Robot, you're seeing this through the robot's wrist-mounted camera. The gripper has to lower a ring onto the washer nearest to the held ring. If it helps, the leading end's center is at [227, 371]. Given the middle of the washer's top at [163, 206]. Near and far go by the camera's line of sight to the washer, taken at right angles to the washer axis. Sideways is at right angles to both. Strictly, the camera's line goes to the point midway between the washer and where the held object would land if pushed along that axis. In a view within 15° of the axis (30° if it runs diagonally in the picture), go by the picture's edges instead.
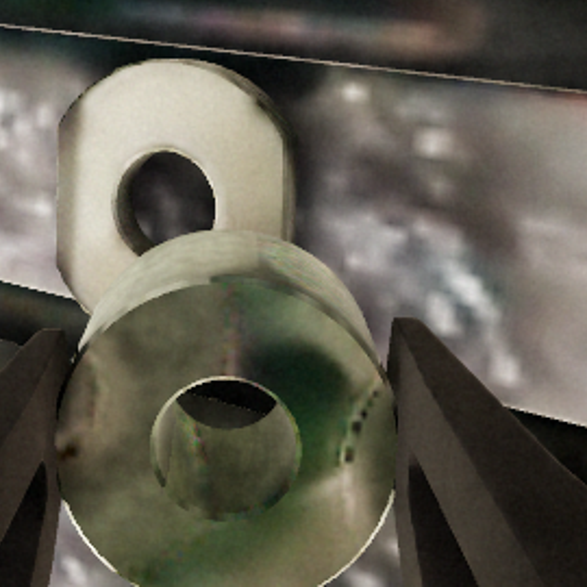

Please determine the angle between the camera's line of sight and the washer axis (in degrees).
27
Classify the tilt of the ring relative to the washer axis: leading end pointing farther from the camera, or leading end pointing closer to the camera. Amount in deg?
15° farther
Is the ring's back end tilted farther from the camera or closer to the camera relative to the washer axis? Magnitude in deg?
15° closer
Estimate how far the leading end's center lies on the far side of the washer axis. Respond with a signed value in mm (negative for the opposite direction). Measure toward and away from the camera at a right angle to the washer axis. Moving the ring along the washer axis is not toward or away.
-2.5
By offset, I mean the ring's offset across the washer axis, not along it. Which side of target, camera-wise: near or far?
Near.
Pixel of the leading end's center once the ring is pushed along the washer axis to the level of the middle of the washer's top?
[256, 345]
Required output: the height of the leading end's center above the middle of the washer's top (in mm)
12.0
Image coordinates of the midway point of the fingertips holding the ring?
[226, 362]
